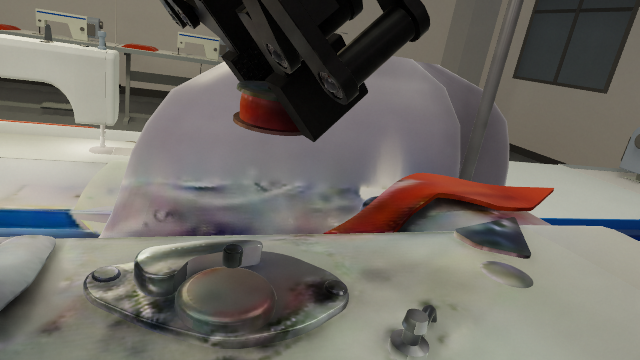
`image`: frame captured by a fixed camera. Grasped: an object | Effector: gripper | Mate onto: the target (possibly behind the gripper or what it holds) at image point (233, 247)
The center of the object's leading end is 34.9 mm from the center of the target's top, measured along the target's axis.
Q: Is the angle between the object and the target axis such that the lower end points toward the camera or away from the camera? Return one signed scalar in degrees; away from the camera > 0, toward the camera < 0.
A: +4
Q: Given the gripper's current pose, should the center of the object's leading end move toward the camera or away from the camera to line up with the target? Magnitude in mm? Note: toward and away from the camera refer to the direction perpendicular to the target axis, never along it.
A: toward, 5.4 mm
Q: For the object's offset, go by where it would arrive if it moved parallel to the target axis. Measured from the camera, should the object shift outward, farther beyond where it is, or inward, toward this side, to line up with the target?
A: Inward
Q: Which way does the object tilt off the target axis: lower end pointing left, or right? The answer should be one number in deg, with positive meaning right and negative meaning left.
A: +1
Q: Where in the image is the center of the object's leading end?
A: (273, 123)
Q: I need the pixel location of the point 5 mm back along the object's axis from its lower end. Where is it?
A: (275, 105)
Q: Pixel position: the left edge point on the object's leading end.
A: (232, 118)
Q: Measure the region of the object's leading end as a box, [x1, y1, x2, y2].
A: [233, 112, 313, 136]
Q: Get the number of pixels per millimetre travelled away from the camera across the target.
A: 1.8
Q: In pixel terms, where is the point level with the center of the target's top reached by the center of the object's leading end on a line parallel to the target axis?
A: (258, 241)
